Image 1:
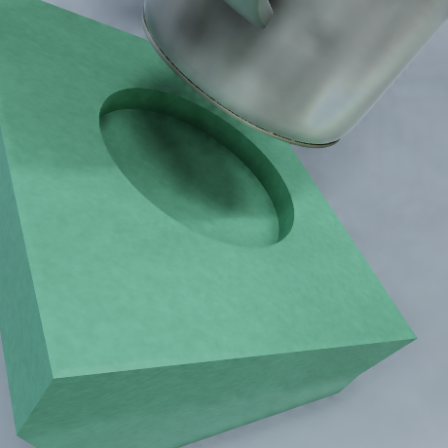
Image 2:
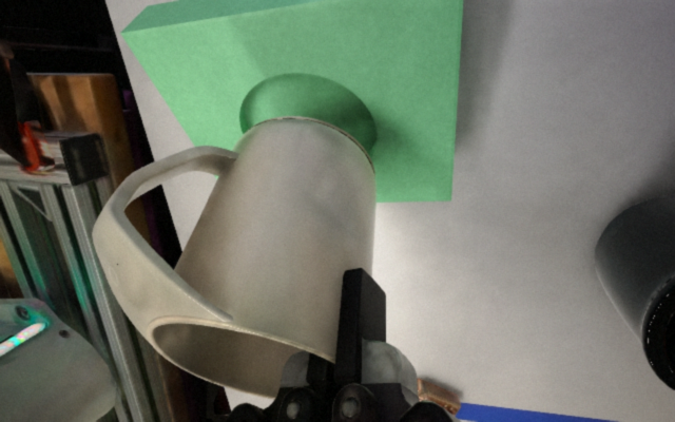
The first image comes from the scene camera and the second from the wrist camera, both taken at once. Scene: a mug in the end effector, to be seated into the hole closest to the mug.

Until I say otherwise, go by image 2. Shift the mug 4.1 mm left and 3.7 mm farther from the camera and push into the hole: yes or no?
No. Tilt the mug's rear end 2 degrees farther from the camera, pivoting on its leading end. Then make that move, and slide it straight in.
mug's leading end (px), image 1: (247, 72)
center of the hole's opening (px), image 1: (205, 161)
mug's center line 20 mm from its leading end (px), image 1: (282, 12)
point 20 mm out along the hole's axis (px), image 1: (234, 117)
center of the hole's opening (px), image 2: (308, 135)
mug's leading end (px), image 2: (305, 174)
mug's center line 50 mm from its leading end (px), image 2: (285, 251)
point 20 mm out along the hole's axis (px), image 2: (301, 158)
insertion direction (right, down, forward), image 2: [0.14, -0.79, 0.60]
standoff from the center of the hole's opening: 33.7 mm
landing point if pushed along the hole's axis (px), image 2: (315, 133)
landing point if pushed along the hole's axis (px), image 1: (196, 151)

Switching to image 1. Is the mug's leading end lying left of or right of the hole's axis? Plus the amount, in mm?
left, 4.6 mm

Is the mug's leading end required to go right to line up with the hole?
yes
